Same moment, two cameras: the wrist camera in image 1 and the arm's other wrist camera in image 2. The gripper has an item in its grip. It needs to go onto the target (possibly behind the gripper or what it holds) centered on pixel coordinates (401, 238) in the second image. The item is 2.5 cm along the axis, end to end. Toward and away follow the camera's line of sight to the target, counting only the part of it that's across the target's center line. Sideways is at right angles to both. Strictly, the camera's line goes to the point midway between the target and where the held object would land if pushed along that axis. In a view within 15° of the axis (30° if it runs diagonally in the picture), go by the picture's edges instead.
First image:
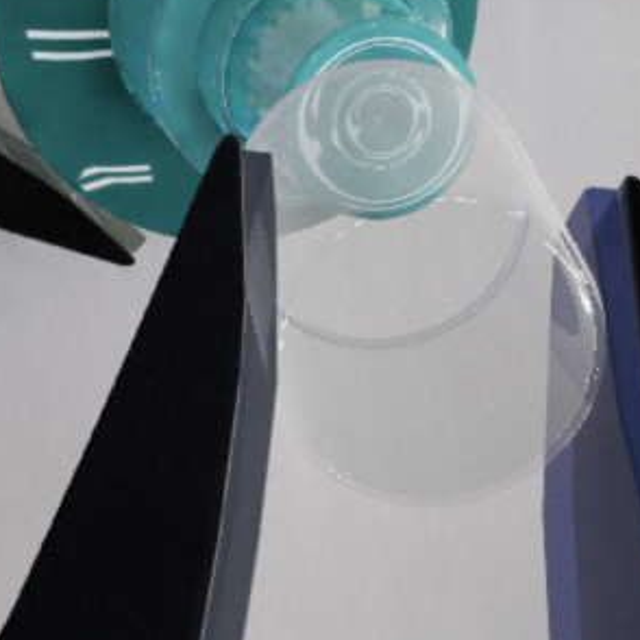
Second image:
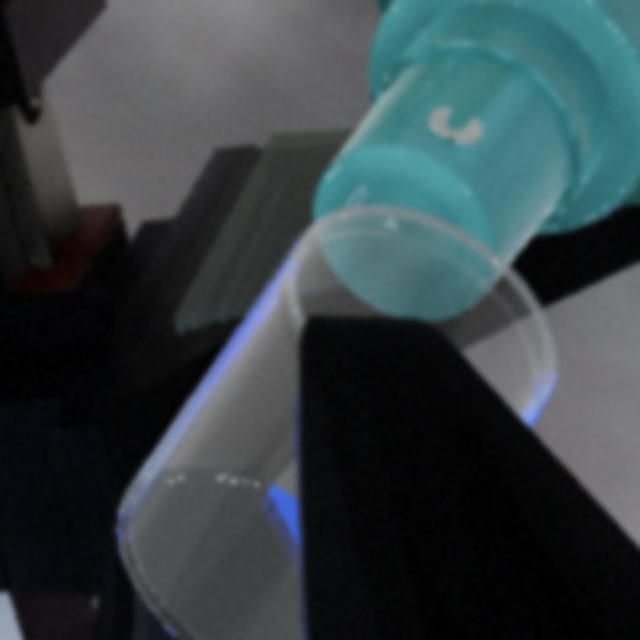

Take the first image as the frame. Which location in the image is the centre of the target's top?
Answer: (383, 122)
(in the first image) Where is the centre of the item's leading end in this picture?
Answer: (381, 205)
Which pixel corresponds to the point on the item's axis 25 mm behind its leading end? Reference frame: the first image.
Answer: (439, 355)
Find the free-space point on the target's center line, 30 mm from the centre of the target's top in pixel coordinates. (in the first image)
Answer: (528, 253)
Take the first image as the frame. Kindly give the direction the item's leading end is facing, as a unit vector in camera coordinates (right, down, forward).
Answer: [-0.11, -0.22, 0.97]
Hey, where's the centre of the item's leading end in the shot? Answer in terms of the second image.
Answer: (419, 322)
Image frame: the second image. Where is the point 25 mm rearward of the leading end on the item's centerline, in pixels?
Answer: (251, 592)
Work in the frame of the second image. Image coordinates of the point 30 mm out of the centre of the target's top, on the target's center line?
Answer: (204, 496)
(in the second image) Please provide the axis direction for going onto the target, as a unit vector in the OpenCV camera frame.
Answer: [0.39, -0.37, 0.85]
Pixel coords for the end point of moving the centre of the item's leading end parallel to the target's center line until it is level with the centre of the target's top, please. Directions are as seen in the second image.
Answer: (442, 289)
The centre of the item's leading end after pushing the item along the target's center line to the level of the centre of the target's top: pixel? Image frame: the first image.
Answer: (365, 187)
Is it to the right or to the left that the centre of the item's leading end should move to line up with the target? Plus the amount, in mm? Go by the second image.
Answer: Left, 4.6 mm
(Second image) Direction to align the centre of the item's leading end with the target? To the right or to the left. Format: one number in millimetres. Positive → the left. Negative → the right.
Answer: 4.6
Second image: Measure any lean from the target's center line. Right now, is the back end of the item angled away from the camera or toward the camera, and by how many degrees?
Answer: Away from the camera, 8 degrees
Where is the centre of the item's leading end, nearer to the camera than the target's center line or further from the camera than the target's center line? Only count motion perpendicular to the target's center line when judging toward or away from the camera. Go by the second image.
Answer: Further
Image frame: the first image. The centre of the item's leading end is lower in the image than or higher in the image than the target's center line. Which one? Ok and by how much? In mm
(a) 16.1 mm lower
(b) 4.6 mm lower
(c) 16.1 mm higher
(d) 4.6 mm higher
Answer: b
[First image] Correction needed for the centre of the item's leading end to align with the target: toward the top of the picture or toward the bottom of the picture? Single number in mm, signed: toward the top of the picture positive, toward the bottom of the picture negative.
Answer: 4.6
